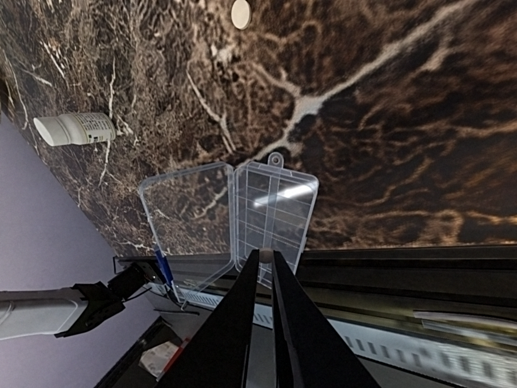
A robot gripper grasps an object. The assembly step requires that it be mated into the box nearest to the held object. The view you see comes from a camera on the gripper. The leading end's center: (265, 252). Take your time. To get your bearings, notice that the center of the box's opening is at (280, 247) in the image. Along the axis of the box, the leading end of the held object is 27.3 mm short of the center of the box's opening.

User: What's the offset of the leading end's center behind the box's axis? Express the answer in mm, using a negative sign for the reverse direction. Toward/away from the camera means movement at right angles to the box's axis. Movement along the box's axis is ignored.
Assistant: -20
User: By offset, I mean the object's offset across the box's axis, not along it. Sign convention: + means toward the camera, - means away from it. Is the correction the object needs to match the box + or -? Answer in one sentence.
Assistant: The correction is -.
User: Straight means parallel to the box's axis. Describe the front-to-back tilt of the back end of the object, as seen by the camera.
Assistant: Leaning toward the camera
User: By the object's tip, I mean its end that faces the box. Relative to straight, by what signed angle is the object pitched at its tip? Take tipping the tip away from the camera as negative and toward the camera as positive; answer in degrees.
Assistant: -9.9°
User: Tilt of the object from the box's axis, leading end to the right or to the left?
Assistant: left
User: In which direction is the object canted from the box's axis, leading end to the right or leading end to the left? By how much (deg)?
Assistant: left, 24.4°
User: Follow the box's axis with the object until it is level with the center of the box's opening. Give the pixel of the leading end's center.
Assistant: (280, 228)
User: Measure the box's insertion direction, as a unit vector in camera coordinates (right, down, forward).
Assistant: [0.46, -0.43, 0.78]
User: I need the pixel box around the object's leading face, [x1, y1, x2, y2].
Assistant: [256, 246, 274, 259]
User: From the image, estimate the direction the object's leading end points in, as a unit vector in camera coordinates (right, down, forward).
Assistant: [0.02, -0.46, 0.89]
